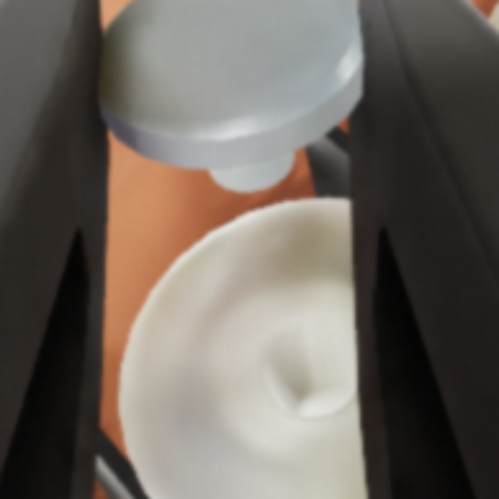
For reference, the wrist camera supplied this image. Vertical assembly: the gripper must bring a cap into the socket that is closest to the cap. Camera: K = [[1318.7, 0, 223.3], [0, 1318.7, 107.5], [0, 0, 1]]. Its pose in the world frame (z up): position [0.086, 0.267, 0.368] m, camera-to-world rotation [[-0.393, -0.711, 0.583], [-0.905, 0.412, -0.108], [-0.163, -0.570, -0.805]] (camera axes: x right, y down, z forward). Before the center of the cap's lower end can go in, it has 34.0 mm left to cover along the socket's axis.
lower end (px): x=251, y=161
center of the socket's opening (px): x=311, y=366
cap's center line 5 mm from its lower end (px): x=238, y=99
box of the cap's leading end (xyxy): [208, 131, 295, 192]
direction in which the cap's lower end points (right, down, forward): [0.16, 0.75, 0.65]
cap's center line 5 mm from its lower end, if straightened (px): x=239, y=114

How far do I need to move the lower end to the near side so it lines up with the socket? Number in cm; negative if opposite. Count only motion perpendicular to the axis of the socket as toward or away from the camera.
-0.17

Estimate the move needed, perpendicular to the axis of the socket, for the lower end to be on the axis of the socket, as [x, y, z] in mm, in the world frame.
[1.6, -0.7, 0.0]

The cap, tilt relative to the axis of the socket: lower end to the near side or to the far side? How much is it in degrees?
near side, 13 degrees

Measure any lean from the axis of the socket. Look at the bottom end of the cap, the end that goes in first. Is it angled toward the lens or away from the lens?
toward

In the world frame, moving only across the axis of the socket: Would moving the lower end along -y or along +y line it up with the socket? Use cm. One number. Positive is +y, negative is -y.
-0.07

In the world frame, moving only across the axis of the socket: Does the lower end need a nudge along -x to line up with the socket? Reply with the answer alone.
no
